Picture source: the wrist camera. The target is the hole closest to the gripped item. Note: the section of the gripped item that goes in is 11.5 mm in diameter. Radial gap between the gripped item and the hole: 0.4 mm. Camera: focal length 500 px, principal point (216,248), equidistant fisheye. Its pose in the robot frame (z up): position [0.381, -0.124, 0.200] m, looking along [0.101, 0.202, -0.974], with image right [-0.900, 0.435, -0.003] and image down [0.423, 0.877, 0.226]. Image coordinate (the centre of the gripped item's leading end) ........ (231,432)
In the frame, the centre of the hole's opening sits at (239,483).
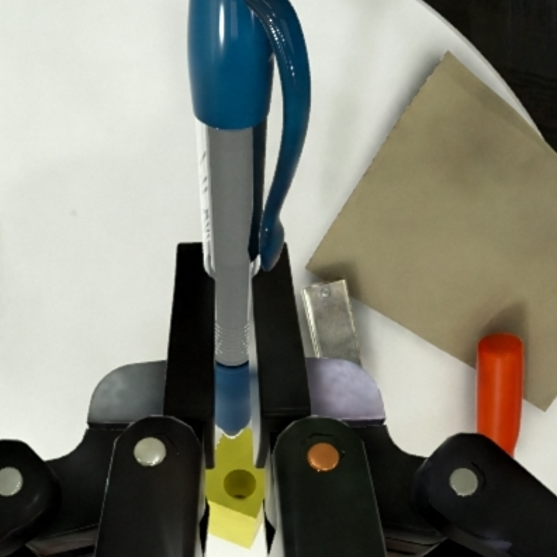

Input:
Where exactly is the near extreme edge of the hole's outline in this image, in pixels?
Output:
(239,498)
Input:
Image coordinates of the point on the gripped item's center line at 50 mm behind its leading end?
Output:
(233,356)
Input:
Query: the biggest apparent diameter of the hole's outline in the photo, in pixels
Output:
33 px
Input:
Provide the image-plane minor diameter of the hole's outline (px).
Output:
29 px
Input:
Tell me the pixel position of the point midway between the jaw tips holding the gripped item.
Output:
(231,278)
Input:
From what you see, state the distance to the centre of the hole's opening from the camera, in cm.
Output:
19.0 cm
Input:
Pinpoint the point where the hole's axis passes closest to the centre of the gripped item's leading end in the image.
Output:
(242,443)
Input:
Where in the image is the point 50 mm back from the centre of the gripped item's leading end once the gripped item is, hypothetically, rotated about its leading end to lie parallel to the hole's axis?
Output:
(233,333)
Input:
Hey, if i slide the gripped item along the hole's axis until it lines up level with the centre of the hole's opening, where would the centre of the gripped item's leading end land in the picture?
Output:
(230,474)
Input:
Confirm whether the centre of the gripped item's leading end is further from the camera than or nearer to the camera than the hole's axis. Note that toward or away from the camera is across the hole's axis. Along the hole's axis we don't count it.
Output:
Further
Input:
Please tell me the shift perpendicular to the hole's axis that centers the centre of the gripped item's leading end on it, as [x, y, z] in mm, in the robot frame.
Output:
[-2.1, 3.1, 3.5]
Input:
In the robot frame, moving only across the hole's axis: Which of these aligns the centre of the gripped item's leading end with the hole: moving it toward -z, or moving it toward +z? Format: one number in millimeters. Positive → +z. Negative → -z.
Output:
4
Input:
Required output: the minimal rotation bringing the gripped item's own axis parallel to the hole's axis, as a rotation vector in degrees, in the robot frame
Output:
[7, -3, 0]
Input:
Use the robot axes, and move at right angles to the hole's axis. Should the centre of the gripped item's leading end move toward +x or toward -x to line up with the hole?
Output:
-x
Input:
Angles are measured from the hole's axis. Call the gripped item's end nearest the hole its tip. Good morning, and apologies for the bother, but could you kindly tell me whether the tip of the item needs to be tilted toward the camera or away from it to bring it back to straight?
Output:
Toward
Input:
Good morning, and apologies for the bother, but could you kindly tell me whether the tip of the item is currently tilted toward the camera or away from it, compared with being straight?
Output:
Away
